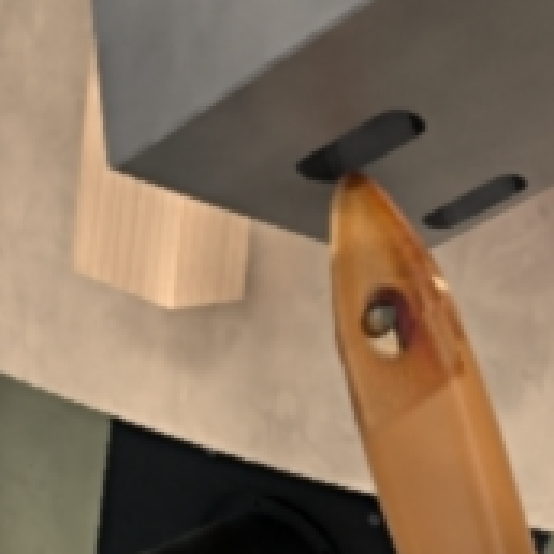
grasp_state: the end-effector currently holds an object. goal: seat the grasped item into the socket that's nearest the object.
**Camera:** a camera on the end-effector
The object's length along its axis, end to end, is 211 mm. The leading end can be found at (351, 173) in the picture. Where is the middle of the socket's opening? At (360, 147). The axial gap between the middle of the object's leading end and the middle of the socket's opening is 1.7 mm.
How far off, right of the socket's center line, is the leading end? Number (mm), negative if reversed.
-2.9
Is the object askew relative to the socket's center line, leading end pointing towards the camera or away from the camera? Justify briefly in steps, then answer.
If it were straight, the object would be seen about 64° from end-on
It's seen about 51° from end-on
Its rear end leans 64 - 51 = 13° towards the camera, so its leading end points away from the camera
Answer: Away
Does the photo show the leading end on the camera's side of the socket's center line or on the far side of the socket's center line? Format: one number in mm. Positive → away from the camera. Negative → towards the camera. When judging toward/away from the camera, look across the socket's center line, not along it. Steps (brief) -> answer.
Leading end at (351, 173), socket at (360, 147)
Gap along the axis ≈ 1.7 mm
Pushed straight in, it lands at (348, 165)
Its miss has a component of 13.6 px away from the camera
Scale that way ≈ 2.64 px/mm
Offset = 13.6 / 2.64 = 5.2 mm
Answer: 5.2
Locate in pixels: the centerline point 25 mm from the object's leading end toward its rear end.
(385, 290)
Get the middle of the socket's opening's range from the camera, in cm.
15.1 cm
